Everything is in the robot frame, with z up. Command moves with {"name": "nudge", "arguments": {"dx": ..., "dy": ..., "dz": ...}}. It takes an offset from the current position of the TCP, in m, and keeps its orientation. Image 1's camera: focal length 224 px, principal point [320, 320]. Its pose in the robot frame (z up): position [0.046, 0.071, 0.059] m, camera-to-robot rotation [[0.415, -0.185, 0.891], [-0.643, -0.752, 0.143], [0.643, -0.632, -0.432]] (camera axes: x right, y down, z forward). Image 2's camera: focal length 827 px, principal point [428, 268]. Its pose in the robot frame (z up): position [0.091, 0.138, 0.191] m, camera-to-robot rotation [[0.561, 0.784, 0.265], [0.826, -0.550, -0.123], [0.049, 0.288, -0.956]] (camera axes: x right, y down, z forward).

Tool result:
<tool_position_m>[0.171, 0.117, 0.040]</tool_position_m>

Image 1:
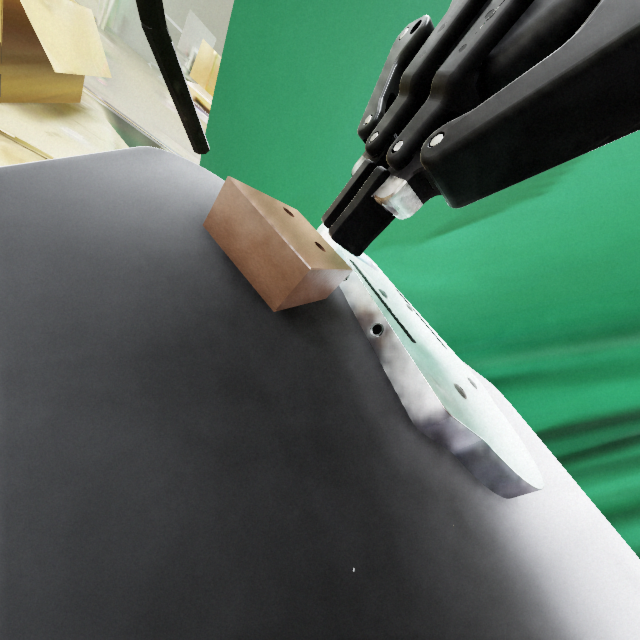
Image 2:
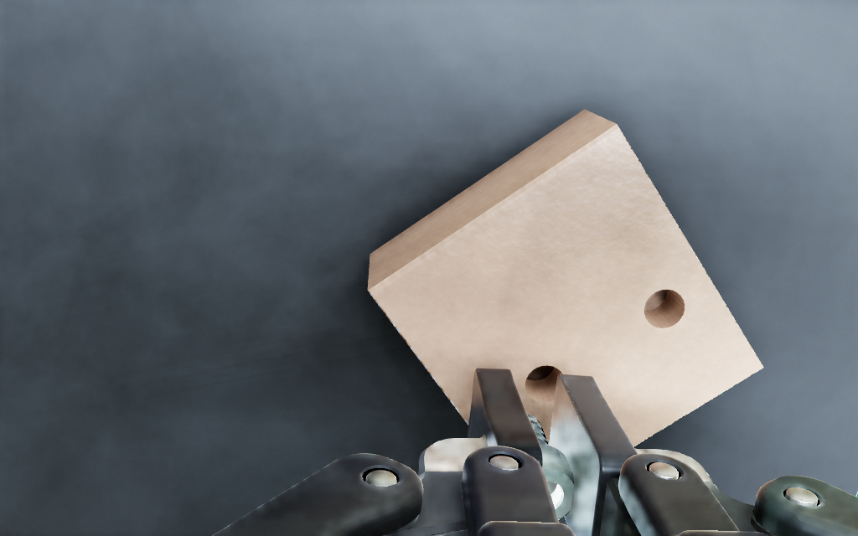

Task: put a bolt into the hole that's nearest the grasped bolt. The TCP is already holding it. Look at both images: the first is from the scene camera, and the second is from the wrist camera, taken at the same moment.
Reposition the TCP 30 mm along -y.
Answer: {"name": "nudge", "arguments": {"dx": 0.000, "dy": -0.030, "dz": 0.000}}
